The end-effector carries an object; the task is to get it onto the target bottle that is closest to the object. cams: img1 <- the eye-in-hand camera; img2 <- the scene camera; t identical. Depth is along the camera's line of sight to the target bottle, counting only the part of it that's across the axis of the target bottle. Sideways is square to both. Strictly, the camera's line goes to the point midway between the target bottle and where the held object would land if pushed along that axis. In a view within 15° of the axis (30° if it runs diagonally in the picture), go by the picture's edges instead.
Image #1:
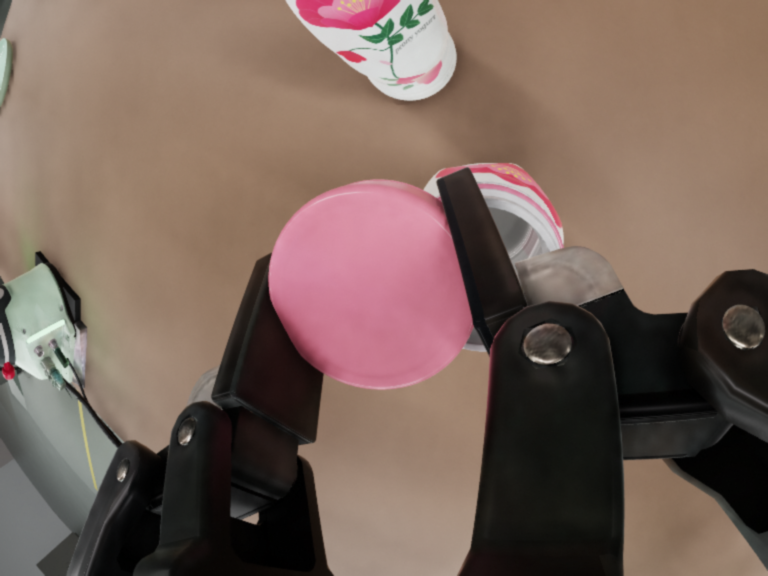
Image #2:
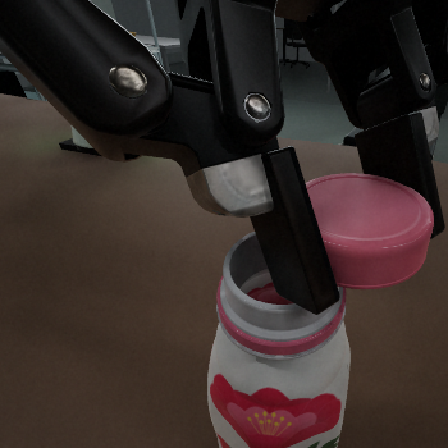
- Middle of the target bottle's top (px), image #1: [484, 279]
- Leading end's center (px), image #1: [379, 278]
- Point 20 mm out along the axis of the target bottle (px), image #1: [483, 310]
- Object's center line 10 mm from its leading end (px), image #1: [368, 294]
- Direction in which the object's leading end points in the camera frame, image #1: [0.20, -0.32, 0.93]
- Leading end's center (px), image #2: [354, 237]
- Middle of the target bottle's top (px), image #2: [283, 260]
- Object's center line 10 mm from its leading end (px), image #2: [357, 209]
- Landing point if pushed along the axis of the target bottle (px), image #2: [350, 253]
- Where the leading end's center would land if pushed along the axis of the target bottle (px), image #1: [387, 271]

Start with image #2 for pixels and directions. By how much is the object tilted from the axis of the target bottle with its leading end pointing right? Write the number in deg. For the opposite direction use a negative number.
+4

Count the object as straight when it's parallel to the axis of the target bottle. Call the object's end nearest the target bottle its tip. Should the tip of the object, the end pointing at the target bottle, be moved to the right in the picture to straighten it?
No

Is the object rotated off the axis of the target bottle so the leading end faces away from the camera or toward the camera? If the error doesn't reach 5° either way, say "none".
none

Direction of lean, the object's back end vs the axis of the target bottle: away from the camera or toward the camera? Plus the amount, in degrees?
Away, 1°

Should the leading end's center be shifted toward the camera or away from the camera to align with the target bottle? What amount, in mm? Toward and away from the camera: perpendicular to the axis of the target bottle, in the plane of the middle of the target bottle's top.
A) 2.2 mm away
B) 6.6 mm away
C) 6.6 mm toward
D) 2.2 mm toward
C

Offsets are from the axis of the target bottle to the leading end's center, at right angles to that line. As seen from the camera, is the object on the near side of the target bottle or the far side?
far

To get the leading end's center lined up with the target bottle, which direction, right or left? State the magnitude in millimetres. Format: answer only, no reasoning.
Left, 20.1 mm
